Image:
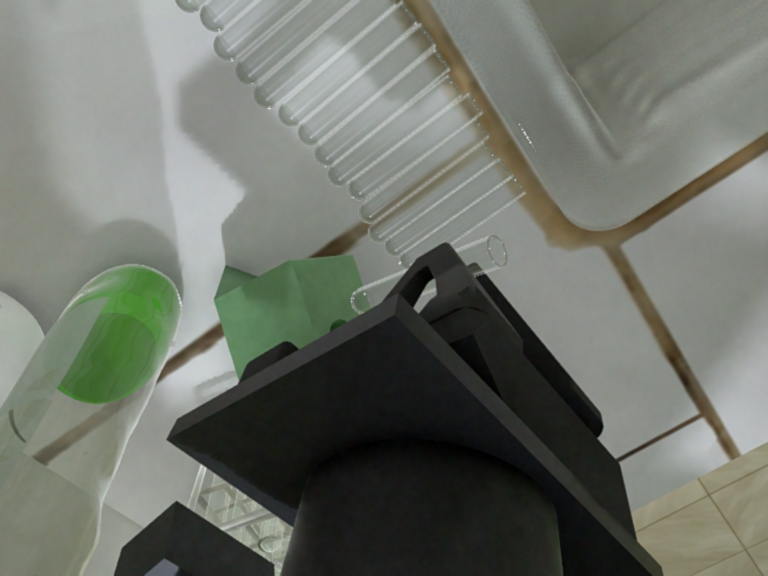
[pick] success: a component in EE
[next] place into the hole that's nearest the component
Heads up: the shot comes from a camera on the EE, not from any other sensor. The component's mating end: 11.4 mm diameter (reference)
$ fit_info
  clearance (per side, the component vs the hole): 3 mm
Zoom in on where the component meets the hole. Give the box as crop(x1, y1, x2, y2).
crop(260, 230, 440, 410)
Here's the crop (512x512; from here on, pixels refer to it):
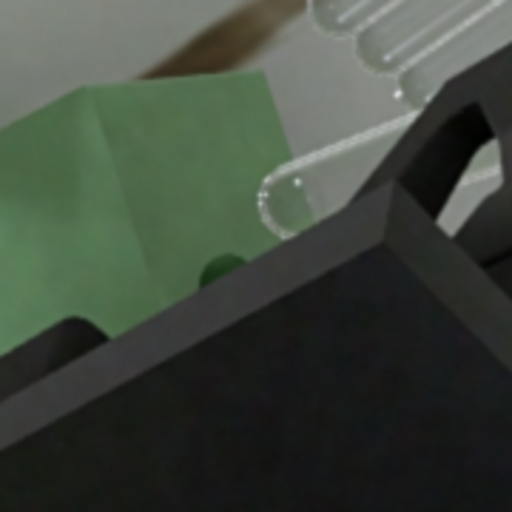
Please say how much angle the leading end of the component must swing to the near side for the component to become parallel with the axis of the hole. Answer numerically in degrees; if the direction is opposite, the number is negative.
+8
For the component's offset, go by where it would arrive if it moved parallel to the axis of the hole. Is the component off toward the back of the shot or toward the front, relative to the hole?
Toward the back
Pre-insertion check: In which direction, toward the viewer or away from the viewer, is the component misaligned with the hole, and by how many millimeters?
Away from the viewer, 2.8 mm
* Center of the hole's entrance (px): (239, 309)
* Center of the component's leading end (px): (272, 211)
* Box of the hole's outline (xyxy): [198, 254, 278, 365]
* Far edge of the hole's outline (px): (272, 294)
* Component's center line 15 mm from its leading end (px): (342, 184)
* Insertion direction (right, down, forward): [-0.76, 0.32, 0.56]
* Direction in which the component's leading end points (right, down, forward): [-0.69, 0.27, 0.67]
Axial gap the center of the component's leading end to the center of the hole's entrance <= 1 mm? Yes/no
No
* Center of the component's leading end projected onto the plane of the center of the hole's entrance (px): (221, 232)
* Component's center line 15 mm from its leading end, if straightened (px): (349, 179)
